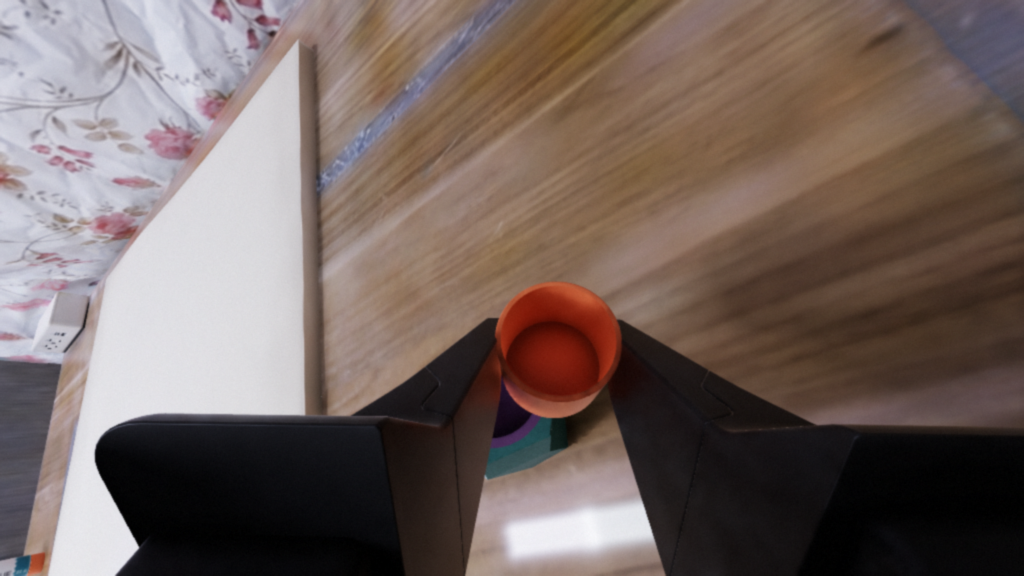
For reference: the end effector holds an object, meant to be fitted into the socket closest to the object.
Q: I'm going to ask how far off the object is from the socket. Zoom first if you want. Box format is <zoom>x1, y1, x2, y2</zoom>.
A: <zoom>420, 230, 740, 550</zoom>
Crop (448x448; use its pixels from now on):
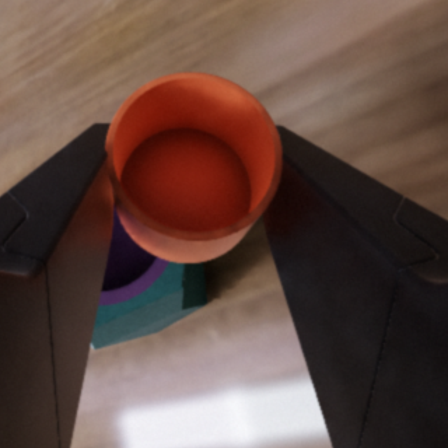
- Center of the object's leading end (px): [184, 191]
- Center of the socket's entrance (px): [101, 227]
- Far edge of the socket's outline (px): [97, 171]
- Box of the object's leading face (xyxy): [114, 125, 255, 264]
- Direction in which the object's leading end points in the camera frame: [0.03, 0.44, 0.90]
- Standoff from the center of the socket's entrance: 34.1 mm
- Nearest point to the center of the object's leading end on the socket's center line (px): [86, 167]
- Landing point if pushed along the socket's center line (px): [181, 248]

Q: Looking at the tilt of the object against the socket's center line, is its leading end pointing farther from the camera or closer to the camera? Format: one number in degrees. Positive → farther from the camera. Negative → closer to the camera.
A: 9

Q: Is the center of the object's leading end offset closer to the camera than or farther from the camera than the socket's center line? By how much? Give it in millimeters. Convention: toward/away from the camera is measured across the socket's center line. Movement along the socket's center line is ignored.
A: Closer, 7.7 mm

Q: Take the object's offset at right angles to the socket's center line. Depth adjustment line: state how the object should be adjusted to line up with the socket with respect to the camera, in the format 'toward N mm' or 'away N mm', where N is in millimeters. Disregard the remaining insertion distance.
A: away 7.7 mm
